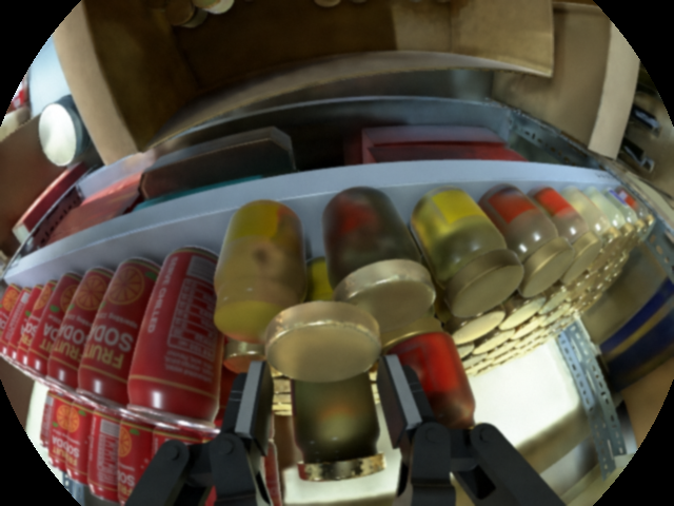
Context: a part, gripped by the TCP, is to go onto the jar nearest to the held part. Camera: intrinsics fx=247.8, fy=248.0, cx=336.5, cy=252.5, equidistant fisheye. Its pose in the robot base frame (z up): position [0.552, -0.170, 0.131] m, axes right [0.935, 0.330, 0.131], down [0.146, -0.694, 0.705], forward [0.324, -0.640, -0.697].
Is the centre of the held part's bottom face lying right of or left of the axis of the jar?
right
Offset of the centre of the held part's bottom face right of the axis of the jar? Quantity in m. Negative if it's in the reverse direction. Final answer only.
0.0300
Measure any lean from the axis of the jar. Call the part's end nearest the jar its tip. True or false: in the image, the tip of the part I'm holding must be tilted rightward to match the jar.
False
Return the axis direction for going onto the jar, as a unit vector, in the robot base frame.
[0.00, 0.00, -1.00]
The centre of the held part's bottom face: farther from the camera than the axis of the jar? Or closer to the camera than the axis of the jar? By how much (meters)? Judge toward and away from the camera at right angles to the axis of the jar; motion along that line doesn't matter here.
0.0060 m closer
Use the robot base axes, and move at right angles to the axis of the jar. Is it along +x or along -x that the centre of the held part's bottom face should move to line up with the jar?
-x
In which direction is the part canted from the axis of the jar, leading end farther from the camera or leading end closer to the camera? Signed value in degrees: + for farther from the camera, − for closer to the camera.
10
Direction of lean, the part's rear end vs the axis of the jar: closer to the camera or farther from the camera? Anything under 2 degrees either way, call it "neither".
closer
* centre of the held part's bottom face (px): (322, 339)
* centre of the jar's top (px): (257, 326)
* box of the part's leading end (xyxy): [265, 300, 379, 366]
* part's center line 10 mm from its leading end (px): (323, 358)
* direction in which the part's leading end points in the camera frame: [-0.08, -0.57, 0.81]
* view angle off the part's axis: 55 degrees
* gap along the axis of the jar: 0.0103 m
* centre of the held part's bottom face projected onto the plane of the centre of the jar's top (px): (320, 319)
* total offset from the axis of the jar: 0.0306 m
